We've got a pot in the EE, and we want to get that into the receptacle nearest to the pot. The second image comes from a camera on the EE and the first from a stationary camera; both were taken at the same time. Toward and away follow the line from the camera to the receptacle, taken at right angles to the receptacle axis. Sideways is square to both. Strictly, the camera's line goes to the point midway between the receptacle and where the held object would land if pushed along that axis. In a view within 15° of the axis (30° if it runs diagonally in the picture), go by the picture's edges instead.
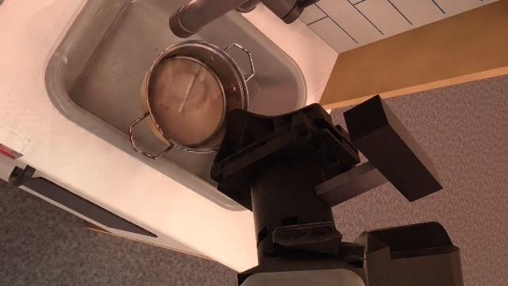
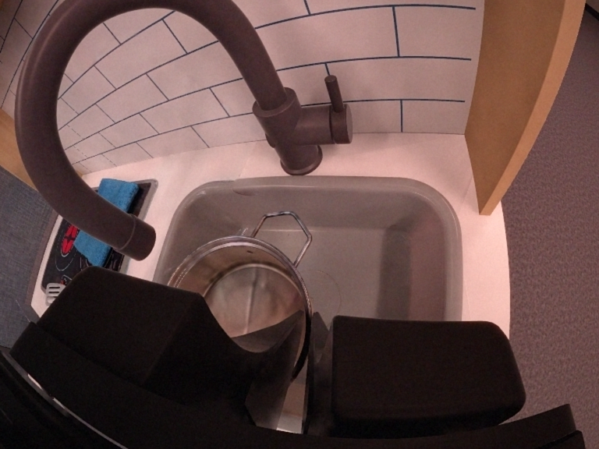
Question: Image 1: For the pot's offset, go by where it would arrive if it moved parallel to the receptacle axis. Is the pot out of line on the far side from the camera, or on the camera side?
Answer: On the camera side, 26 mm.
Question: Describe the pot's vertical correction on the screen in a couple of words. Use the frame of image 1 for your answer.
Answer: Move it up
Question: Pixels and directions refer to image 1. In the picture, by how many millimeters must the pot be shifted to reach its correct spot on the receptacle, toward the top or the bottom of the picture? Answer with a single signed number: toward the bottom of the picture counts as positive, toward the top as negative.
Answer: -12 mm
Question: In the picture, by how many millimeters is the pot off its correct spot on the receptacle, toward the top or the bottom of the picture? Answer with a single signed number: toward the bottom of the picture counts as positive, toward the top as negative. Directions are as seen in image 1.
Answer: +12 mm
